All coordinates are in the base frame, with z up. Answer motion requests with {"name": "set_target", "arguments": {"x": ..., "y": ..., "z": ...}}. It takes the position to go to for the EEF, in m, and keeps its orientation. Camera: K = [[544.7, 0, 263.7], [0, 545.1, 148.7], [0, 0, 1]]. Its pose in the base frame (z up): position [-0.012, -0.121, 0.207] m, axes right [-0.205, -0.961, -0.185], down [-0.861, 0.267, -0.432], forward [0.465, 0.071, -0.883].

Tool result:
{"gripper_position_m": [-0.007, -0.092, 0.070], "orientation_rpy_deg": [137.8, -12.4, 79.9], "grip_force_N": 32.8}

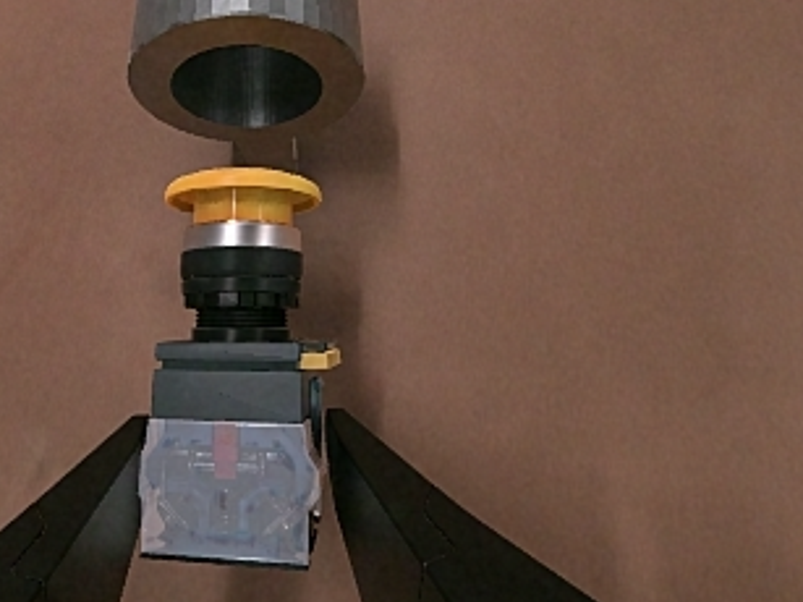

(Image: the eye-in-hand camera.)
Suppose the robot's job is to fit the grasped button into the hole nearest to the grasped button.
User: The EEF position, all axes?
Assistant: [-0.007, -0.092, 0.070]
